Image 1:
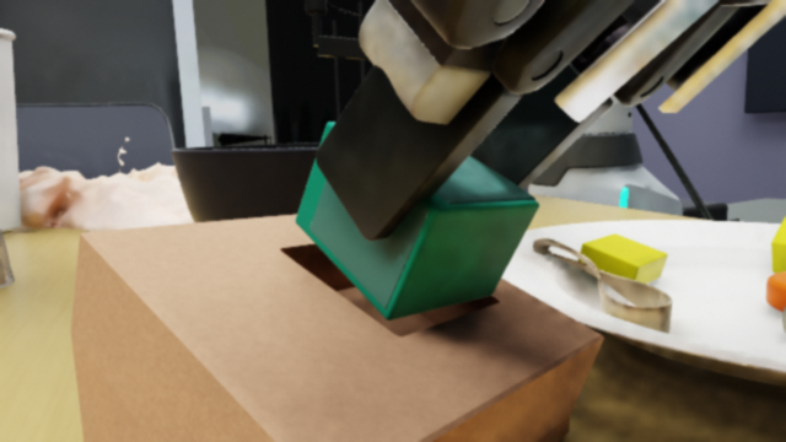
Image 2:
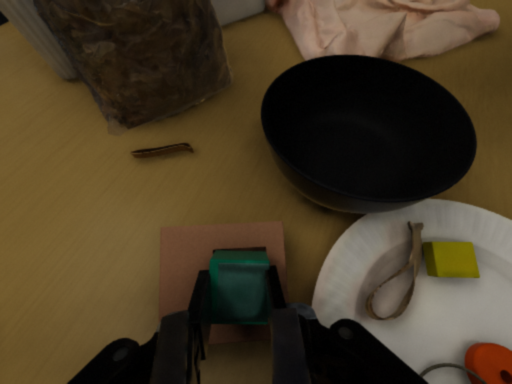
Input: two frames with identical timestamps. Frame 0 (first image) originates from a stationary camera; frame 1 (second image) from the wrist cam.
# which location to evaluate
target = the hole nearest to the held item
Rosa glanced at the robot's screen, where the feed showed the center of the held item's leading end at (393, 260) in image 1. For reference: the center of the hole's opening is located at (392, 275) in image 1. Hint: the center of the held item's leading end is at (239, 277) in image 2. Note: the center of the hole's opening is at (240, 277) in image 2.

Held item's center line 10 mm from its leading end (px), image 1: (409, 223)
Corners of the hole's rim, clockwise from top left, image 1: (277, 248), (387, 233), (502, 301), (399, 337)
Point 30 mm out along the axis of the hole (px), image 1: (429, 150)
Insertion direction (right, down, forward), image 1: [-0.26, 0.91, 0.32]
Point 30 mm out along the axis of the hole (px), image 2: (240, 286)
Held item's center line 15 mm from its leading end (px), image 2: (239, 285)
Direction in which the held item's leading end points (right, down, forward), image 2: [-0.04, 0.04, 1.00]
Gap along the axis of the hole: 3.9 mm
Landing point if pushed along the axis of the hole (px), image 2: (240, 276)
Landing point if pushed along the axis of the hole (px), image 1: (389, 275)
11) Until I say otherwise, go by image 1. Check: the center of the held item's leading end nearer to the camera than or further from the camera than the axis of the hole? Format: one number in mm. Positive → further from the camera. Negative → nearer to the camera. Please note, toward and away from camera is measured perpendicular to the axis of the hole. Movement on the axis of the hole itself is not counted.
-0.2
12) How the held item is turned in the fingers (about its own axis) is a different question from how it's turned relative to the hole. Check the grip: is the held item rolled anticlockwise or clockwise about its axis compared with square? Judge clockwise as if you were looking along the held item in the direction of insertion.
Clockwise
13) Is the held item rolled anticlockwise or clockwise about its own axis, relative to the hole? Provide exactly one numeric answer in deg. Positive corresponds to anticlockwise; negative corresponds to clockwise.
-4.6
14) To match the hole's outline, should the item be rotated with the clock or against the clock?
against
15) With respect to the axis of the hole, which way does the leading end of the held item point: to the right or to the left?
Left
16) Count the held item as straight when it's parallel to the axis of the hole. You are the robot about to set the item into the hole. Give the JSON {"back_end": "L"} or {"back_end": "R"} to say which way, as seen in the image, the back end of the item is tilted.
{"back_end": "R"}
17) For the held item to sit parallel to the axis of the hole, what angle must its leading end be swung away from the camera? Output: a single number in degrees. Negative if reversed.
-6.3
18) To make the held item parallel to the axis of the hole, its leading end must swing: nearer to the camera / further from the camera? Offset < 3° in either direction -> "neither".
Nearer
